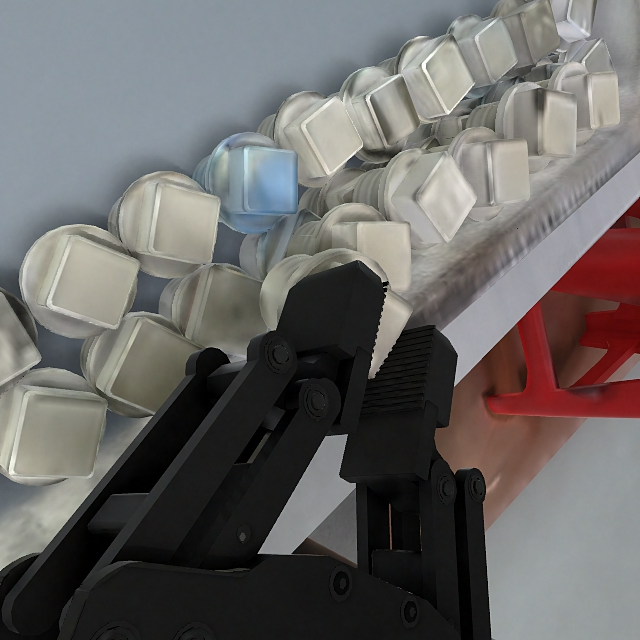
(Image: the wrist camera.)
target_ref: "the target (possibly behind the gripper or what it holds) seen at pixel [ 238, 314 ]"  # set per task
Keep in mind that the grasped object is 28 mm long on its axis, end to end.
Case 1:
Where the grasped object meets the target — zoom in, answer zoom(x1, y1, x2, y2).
zoom(160, 240, 380, 460)
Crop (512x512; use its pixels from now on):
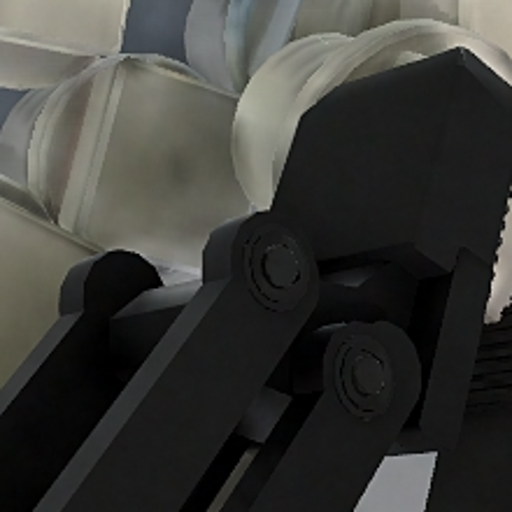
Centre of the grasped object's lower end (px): (314, 129)
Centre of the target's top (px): (182, 172)
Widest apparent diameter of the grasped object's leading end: 199 px
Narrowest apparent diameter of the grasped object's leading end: 166 px
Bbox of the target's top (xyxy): [74, 52, 282, 285]
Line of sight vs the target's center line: 31°
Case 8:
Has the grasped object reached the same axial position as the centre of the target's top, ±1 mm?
No
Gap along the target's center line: 22.0 mm
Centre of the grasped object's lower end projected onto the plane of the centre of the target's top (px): (199, 121)
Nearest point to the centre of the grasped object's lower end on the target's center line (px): (297, 186)
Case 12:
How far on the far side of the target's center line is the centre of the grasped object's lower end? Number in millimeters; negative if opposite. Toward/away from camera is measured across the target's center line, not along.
+1.4
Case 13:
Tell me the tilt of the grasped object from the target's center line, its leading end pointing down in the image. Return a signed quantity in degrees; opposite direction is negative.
-11
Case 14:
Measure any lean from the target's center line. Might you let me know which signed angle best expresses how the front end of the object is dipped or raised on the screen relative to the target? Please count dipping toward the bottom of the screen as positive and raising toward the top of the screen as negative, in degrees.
-11°
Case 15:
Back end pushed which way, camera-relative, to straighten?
Away from the camera.
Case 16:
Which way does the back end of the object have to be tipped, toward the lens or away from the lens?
Away from the lens
